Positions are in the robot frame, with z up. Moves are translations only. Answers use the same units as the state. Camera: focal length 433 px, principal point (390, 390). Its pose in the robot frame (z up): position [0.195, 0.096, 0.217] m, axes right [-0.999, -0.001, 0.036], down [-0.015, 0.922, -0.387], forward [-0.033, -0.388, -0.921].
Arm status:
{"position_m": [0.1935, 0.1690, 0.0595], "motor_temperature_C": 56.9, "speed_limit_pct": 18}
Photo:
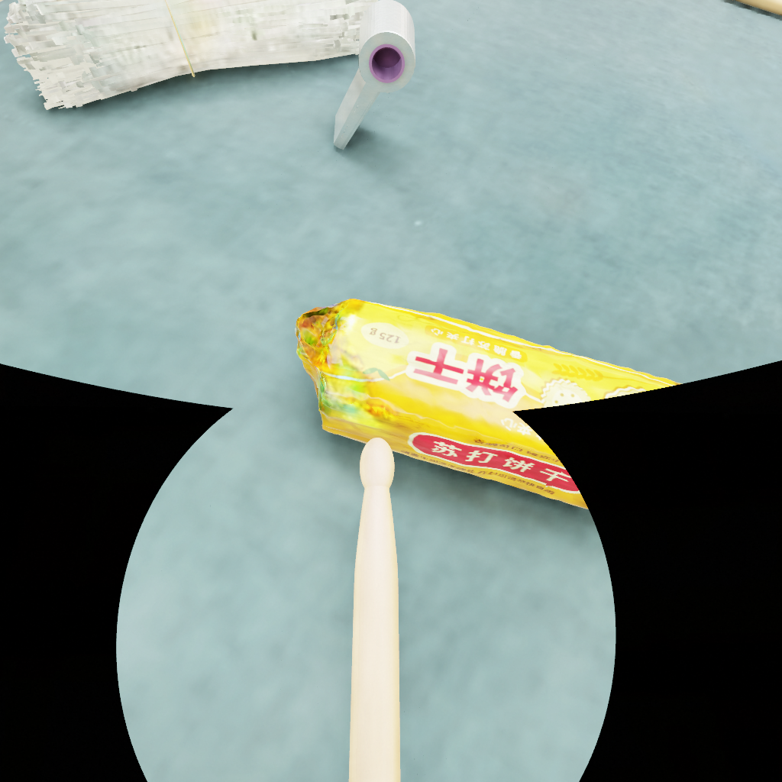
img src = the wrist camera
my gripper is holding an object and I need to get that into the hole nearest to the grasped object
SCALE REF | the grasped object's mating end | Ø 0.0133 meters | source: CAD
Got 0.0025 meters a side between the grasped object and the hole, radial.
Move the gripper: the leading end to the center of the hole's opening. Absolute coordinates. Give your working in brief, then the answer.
Now at [0.1935, 0.1690, 0.0595]
Move by [-0.0028, -0.2366, -0.0006]
x: 0.1935 - 0.0028 = 0.1907
y: 0.1690 - 0.2366 = -0.0676
z: 0.0595 - 0.0006 = 0.0589
Answer: [0.1907, -0.0676, 0.0589]

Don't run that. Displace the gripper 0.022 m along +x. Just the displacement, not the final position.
[0.0220, 0.0000, 0.0000]

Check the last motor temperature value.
56.9 C
